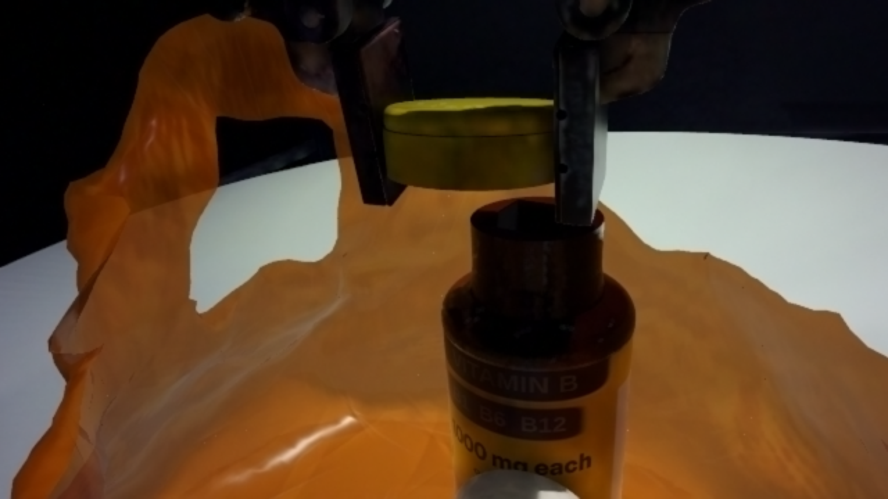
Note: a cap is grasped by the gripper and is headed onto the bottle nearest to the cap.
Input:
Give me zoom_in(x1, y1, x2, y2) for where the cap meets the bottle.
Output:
zoom_in(280, 20, 730, 470)
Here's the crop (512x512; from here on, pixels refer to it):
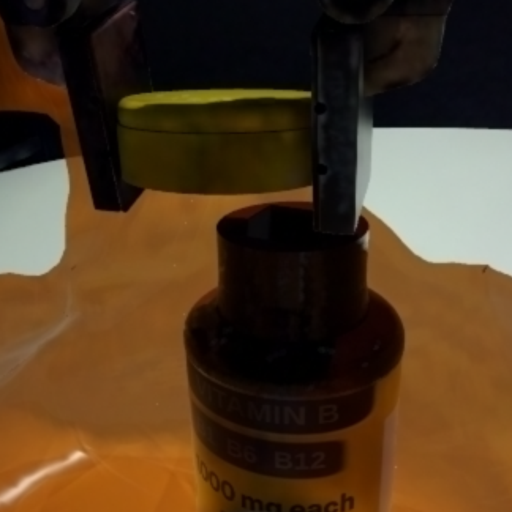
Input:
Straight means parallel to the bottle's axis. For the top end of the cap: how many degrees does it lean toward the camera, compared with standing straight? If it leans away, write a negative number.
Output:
-4.8°
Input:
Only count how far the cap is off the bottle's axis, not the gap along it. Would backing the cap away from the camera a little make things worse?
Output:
No
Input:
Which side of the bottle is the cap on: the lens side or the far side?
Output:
the lens side
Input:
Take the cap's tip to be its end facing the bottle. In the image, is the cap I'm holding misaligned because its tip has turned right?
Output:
No
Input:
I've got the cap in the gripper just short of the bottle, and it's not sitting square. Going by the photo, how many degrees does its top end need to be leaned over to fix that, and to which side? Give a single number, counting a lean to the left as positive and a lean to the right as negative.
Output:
1.7°
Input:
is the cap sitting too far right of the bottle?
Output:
no
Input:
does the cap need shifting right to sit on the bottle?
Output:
yes
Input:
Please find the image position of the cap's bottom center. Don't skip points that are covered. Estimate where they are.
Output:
(223, 172)
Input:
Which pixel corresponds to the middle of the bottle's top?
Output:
(291, 223)
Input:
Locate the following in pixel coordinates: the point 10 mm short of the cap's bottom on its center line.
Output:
(223, 120)
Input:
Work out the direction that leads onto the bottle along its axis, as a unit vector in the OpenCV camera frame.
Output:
[0.06, 0.92, 0.39]
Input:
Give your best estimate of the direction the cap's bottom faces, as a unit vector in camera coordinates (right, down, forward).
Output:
[0.02, 0.95, 0.31]
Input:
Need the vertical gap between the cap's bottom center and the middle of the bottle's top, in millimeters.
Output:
14.9
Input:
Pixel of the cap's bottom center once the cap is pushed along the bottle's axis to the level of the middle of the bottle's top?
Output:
(226, 243)
